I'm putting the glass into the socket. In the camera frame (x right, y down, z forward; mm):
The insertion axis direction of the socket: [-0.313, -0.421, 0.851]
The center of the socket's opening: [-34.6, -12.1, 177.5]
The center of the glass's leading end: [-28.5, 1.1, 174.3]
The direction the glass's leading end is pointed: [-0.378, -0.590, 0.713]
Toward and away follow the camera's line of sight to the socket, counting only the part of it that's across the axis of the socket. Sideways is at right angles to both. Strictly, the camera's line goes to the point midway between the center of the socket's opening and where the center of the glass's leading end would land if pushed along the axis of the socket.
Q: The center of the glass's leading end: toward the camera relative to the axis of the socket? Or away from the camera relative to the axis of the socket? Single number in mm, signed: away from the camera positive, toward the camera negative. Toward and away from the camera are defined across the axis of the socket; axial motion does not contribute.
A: 11
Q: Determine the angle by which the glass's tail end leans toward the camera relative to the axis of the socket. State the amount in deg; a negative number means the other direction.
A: -13
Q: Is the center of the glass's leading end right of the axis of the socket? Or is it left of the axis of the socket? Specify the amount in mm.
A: 0 mm
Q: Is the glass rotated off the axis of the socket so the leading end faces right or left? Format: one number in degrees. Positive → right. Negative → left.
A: -1
